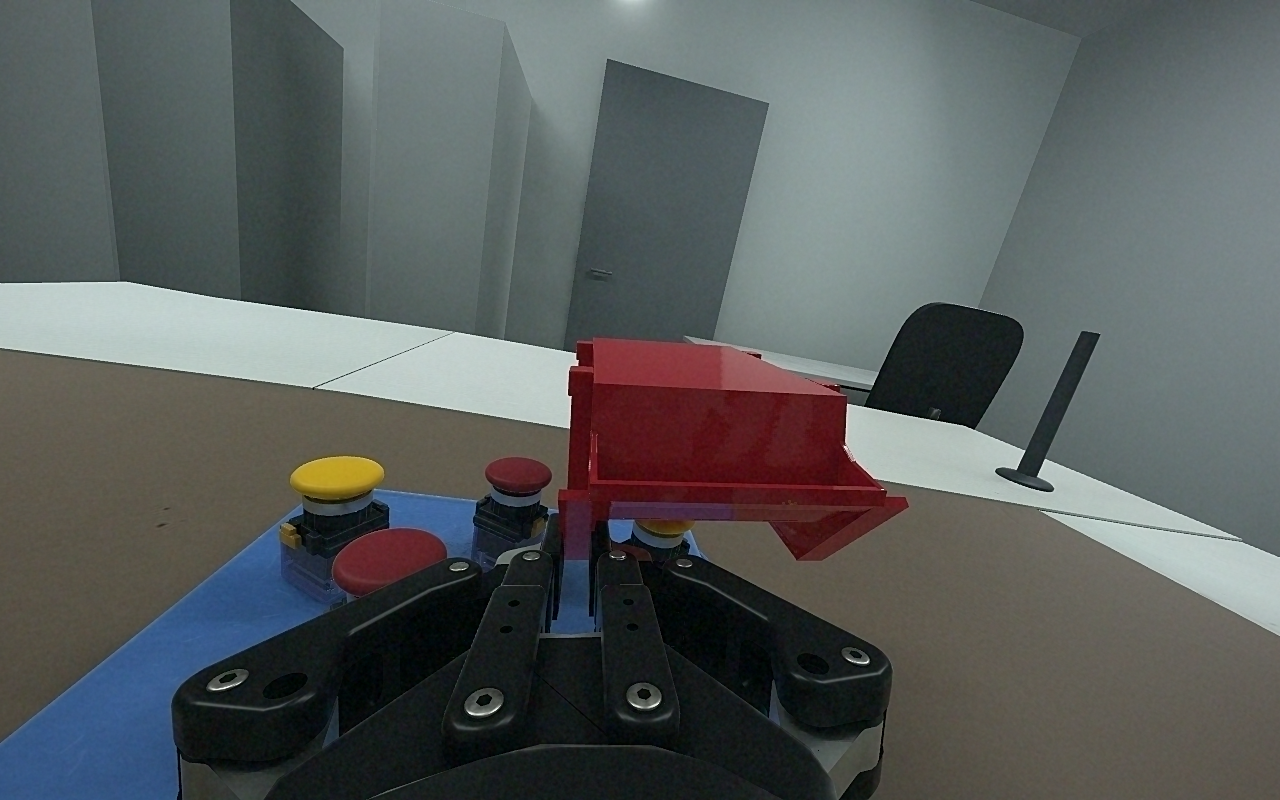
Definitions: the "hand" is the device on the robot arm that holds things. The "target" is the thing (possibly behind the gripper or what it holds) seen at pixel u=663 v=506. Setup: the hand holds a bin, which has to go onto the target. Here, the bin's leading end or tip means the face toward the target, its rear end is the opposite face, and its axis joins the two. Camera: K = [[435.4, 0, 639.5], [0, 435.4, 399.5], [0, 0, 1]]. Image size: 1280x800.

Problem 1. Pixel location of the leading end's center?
(668, 486)
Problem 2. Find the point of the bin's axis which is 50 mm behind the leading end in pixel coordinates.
(676, 402)
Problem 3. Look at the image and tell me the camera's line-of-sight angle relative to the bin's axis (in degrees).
65 degrees
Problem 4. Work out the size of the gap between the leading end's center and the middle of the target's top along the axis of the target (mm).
13.7 mm
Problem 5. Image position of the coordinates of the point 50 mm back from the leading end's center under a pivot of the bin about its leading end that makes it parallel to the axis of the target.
(687, 403)
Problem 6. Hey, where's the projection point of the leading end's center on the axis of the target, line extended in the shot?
(668, 484)
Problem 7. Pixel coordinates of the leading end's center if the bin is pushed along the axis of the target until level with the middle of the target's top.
(663, 507)
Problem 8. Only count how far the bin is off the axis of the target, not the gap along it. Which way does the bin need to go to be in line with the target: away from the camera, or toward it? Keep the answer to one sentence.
It needs to go away from the camera.
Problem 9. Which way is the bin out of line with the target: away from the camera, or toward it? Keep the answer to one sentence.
It is out of line toward the camera.
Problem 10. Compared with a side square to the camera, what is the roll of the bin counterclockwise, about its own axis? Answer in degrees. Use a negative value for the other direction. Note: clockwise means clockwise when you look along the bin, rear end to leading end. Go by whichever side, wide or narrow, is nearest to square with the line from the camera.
12
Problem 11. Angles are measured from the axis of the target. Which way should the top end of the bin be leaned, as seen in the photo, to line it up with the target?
Right
